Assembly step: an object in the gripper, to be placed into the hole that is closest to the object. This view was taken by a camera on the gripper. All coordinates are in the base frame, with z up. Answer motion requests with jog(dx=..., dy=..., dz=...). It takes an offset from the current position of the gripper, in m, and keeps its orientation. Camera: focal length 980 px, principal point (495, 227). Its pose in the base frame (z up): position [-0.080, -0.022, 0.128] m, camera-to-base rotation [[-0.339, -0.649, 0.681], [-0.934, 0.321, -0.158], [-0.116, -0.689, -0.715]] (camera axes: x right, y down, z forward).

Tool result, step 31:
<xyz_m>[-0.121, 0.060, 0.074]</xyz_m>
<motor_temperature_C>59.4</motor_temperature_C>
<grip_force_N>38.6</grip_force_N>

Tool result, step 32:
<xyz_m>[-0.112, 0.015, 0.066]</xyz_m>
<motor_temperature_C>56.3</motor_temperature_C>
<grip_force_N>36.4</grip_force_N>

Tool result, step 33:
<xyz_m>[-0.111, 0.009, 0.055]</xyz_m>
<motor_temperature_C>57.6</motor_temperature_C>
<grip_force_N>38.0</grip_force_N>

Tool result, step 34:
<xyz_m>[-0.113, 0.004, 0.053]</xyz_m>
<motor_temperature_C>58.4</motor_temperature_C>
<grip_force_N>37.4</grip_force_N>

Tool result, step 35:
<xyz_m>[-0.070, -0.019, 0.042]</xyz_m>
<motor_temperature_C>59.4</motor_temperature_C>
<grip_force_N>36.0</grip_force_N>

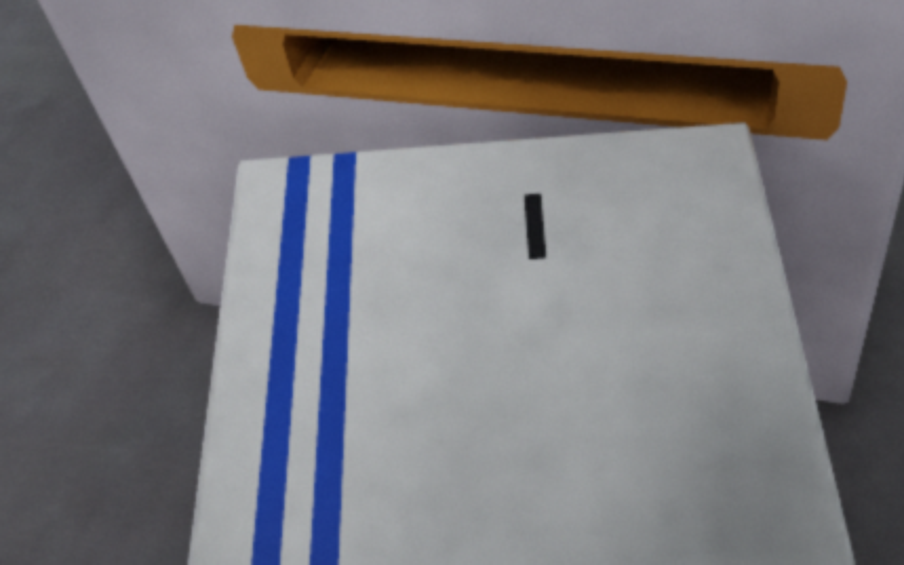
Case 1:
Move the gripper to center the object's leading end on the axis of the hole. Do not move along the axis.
jog(dx=0.000, dy=0.000, dz=0.000)

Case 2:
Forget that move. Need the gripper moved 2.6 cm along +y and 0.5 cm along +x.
jog(dx=0.005, dy=0.026, dz=0.000)
